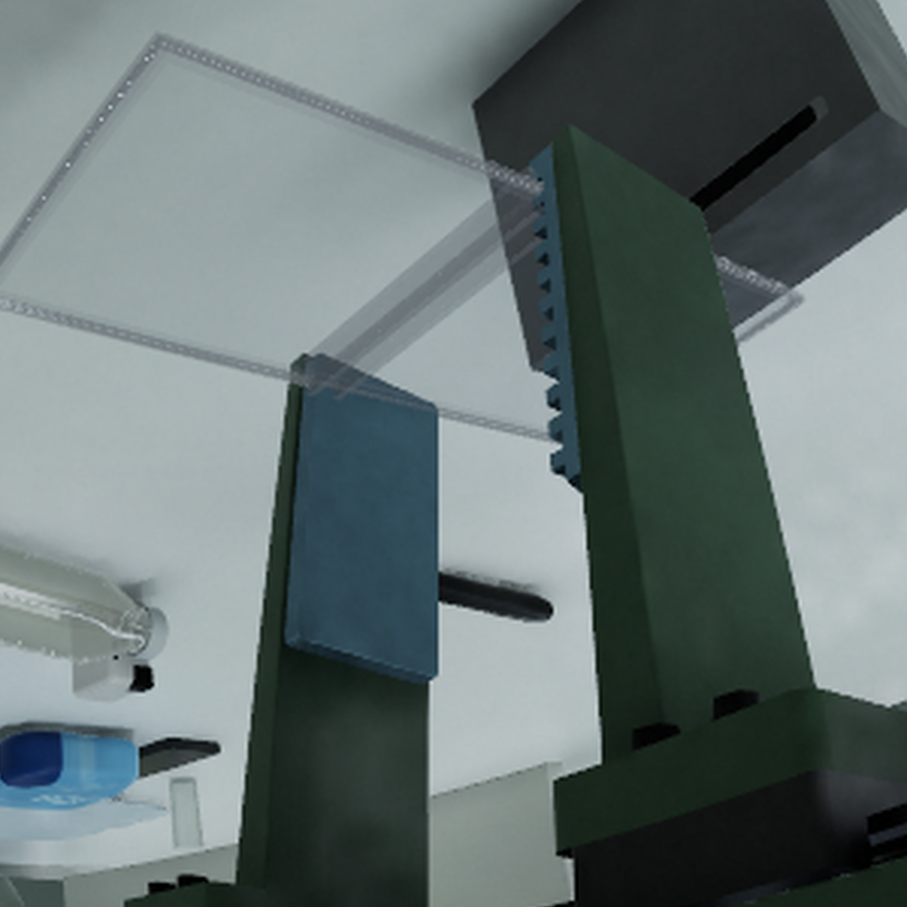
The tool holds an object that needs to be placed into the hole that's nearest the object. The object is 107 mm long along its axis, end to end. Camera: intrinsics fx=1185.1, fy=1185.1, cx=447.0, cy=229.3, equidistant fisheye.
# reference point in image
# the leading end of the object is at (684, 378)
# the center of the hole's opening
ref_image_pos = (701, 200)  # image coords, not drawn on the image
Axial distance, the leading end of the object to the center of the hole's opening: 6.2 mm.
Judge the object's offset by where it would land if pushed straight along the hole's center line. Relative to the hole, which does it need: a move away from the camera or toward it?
away

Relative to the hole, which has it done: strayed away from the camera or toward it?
toward

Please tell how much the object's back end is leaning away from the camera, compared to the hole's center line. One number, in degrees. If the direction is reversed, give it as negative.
-1.5
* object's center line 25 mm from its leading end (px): (577, 349)
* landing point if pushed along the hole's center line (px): (708, 385)
